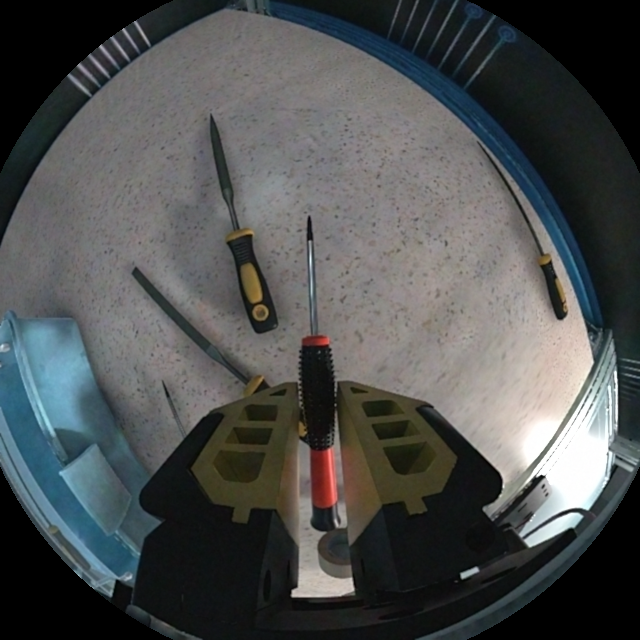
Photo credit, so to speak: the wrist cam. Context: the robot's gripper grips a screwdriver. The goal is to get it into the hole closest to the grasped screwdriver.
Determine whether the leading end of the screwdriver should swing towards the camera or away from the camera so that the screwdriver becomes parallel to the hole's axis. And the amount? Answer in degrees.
away, 4°

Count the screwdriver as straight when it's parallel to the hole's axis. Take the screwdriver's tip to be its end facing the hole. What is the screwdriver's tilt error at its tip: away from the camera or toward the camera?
The tip is off by 4° toward the camera.

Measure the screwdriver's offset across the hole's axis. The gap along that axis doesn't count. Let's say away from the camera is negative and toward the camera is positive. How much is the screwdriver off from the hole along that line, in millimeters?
+6.1 mm

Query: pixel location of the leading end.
(325, 523)

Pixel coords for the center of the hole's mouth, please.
(344, 545)

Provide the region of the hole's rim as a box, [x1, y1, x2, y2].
[327, 534, 360, 557]

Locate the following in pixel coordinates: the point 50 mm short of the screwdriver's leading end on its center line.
(320, 442)

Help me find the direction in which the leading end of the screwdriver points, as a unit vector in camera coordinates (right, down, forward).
[0.05, 1.00, -0.02]

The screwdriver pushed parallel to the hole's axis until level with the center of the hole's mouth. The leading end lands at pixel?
(327, 553)

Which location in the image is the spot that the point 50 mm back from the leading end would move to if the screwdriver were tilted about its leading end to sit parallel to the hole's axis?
(321, 447)

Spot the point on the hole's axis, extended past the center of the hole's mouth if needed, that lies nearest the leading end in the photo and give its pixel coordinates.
(344, 514)
